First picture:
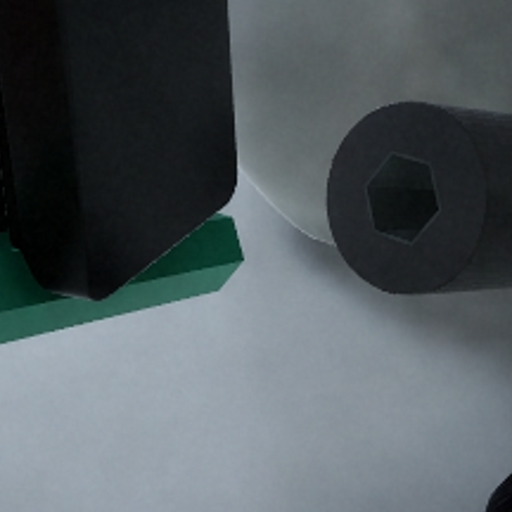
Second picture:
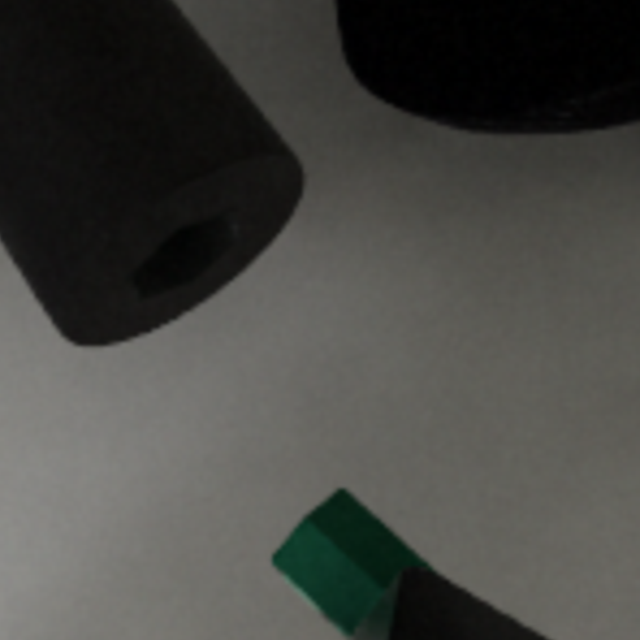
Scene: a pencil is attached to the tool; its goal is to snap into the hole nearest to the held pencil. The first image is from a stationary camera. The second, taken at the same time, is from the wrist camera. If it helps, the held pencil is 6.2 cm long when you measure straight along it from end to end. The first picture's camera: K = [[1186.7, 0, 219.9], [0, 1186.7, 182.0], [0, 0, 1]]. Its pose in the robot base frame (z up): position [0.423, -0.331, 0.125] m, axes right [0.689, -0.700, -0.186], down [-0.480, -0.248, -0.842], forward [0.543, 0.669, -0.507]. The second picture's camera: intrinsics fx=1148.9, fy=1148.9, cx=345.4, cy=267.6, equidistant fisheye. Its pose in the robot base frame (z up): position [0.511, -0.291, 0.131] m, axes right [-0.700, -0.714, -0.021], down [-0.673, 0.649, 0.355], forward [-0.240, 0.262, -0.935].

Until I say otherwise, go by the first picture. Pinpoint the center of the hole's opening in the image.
(401, 198)

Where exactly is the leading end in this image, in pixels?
(210, 247)

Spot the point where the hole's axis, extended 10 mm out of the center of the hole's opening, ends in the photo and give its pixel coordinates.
(341, 196)

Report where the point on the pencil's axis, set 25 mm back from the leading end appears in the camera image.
(31, 281)

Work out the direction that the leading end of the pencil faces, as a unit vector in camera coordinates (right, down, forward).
[0.55, -0.06, 0.83]

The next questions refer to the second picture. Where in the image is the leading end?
(306, 527)

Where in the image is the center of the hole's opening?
(186, 256)

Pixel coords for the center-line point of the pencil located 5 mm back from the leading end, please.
(357, 575)

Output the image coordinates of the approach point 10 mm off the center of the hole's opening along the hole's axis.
(271, 374)

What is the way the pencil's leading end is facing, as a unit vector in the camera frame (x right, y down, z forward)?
[-0.73, -0.63, 0.29]

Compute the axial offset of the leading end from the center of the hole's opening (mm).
18.1 mm

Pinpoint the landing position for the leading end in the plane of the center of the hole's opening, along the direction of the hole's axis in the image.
(165, 329)

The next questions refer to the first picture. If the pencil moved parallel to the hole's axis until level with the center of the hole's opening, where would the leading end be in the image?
(328, 245)

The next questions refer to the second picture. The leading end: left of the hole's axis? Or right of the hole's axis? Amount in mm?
left, 4.2 mm

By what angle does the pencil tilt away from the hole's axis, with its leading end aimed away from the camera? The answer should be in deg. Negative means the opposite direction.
2

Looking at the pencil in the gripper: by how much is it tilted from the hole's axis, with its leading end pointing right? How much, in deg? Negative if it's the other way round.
-11

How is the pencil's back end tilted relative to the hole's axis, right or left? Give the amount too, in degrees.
right, 11 degrees

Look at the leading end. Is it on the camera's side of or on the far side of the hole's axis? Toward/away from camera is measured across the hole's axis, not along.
far side

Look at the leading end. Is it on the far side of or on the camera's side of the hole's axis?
far side
